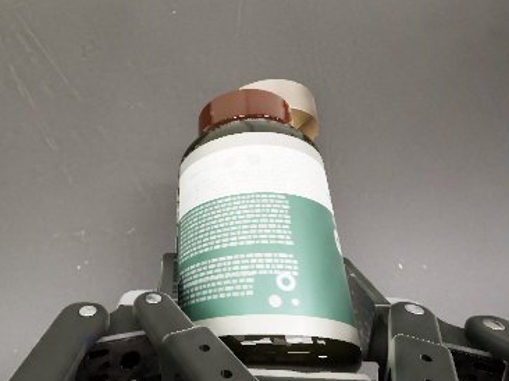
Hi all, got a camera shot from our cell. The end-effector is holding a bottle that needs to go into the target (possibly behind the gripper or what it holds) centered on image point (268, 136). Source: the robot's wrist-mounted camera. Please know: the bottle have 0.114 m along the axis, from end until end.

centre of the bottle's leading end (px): (244, 122)
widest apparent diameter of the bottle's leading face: 94 px
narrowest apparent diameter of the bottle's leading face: 60 px
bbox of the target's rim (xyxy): [222, 107, 317, 160]
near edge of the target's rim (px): (266, 107)
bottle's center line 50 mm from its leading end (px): (251, 211)
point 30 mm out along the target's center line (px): (275, 184)
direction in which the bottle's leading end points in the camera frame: [0.04, -0.85, 0.52]
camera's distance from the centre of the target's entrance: 22.6 cm
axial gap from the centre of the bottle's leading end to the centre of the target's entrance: 8.1 mm
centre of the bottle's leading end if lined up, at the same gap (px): (270, 149)
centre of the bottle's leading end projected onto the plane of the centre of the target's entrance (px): (242, 109)
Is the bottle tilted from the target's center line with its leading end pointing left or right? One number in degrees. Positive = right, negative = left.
1
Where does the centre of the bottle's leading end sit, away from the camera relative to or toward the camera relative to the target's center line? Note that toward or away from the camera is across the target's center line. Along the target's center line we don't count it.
toward
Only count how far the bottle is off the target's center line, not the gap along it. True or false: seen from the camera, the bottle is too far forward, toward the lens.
True
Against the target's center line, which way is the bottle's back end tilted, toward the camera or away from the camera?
toward
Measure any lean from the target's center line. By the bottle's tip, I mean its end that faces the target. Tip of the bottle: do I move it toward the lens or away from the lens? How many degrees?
Toward the lens, 4°
